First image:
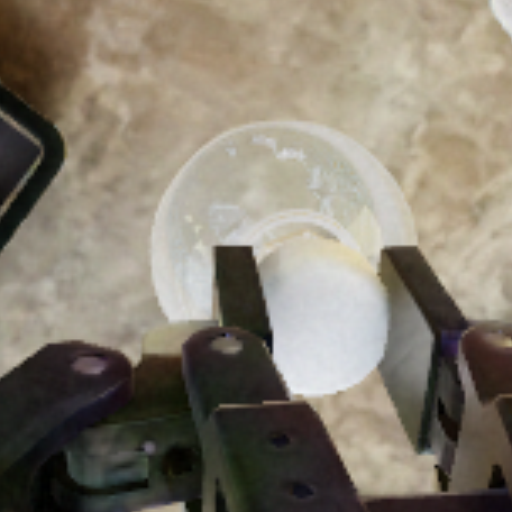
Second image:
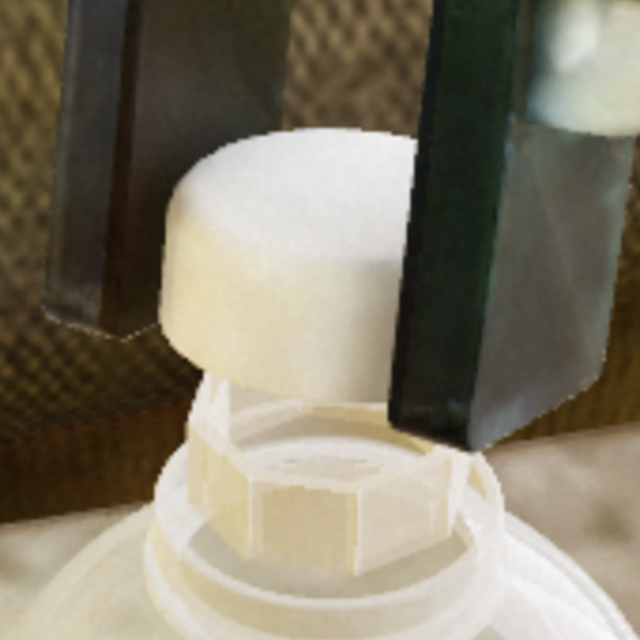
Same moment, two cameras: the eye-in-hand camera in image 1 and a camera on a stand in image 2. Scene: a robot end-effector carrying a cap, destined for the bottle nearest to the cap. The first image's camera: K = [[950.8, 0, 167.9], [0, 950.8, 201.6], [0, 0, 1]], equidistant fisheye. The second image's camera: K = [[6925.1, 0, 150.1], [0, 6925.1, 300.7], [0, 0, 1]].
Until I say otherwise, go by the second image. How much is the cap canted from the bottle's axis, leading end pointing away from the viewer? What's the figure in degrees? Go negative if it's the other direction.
-11
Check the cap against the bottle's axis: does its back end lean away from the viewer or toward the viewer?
Away
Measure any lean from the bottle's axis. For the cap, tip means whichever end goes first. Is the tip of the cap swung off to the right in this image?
No.
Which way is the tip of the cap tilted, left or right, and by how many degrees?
Left, 2 degrees
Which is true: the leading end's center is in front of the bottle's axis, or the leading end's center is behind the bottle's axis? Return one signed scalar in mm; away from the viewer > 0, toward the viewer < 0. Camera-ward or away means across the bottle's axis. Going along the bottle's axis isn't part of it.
2.3
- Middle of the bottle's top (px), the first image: (304, 290)
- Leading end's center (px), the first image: (311, 307)
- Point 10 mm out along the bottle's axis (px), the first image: (310, 299)
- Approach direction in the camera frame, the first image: [0.05, -0.08, 1.00]
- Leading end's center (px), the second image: (338, 326)
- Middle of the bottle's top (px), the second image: (329, 406)
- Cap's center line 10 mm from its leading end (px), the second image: (346, 204)
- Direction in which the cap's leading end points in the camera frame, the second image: [-0.05, 0.90, 0.43]
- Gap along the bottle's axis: 5.8 mm
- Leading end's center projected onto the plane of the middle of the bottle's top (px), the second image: (337, 387)
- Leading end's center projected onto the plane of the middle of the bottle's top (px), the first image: (308, 302)
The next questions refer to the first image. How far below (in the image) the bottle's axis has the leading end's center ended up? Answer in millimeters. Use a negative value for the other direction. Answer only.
2.3
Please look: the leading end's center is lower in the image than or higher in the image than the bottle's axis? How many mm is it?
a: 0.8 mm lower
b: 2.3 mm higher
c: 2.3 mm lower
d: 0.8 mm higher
c
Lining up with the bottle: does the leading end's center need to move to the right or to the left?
Left
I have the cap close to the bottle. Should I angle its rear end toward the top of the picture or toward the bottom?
Top
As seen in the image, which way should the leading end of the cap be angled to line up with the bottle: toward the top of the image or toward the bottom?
bottom
